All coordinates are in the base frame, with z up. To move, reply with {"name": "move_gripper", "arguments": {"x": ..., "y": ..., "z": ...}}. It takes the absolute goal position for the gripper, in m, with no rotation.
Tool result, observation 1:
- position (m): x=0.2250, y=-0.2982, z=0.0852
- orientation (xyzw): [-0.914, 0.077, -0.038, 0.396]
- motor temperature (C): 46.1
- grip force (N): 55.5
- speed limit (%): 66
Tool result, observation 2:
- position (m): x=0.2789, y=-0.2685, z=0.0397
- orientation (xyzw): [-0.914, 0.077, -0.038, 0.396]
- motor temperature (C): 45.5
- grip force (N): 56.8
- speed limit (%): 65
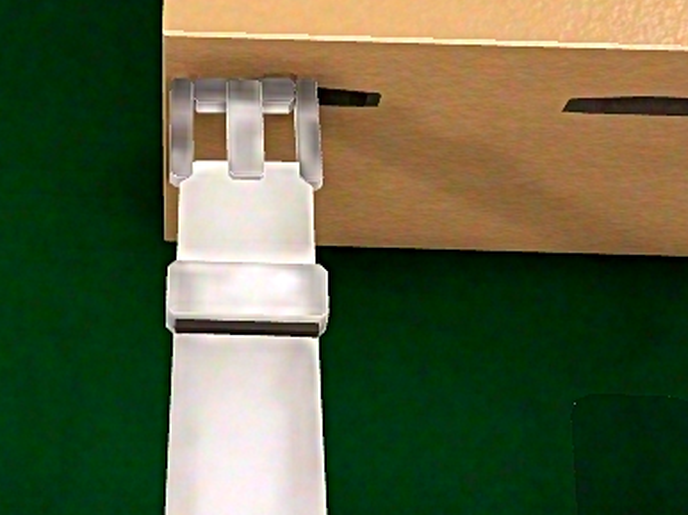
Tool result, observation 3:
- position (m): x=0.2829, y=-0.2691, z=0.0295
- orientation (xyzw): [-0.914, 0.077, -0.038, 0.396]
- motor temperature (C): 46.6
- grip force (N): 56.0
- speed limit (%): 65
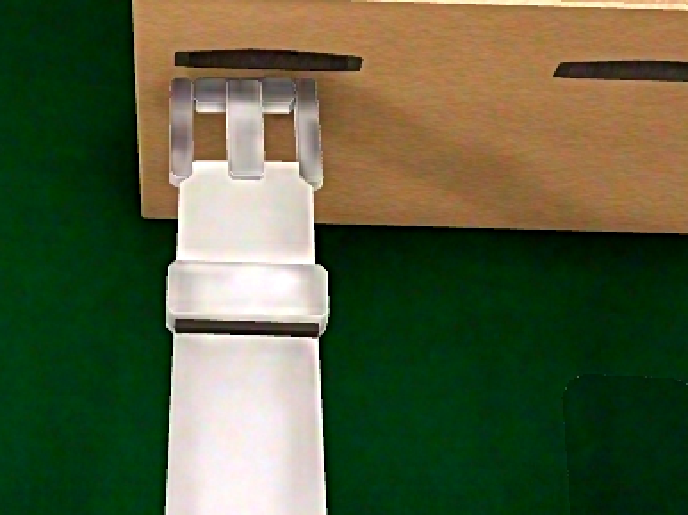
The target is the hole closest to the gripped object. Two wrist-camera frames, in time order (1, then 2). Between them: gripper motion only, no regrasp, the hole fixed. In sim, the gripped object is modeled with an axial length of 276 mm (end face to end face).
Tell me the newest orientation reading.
[-0.914, 0.077, -0.038, 0.396]
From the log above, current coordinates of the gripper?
x=0.2829, y=-0.2691, z=0.0295
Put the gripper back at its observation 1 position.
{"name": "move_gripper", "arguments": {"x": 0.2250, "y": -0.2982, "z": 0.0852}}
